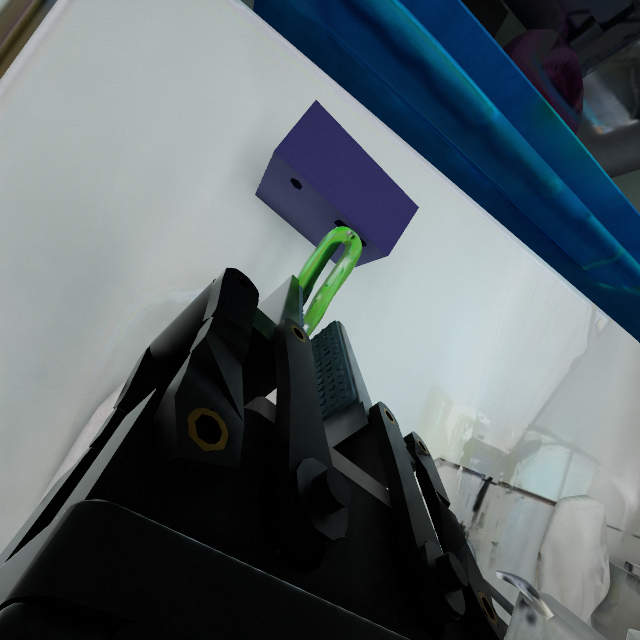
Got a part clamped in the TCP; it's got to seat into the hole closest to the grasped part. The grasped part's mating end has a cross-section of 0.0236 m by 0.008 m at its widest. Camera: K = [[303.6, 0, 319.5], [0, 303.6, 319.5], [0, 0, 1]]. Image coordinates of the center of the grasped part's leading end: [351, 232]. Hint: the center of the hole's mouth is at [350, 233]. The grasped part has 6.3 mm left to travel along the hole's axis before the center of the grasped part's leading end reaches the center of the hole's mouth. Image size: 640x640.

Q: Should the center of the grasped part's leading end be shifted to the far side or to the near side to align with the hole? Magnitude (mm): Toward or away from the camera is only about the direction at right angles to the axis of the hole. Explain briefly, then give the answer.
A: Leading end at [351, 232], hole at [350, 233]
Gap along the axis ≈ 6.3 mm
Pushed straight in, it lands at [357, 224]
Its miss has a component of 11.0 px to the near side
Scale that way ≈ 0.87 px/mm
Offset = 11.0 / 0.87 = 12.6 mm
=> far side, 12.6 mm
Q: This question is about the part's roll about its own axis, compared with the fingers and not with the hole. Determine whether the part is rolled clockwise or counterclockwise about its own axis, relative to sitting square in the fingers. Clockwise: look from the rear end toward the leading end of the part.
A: counterclockwise
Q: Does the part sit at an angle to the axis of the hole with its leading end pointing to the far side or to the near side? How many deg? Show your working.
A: If it were straight, the part would be seen about 61° from end-on
It's seen about 58° from end-on
Its rear end leans 61 - 58 = 3° to the near side, so its leading end points to the far side
=> far side, 3 deg
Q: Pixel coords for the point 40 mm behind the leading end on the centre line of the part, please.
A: [315, 287]
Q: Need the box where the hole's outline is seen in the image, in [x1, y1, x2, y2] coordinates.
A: [333, 219, 366, 247]
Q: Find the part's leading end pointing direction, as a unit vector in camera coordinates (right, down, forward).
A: [0.51, -0.82, 0.27]
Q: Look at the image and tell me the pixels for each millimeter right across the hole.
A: 1.6
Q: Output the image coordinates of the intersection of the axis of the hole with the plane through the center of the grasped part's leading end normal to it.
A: [345, 241]
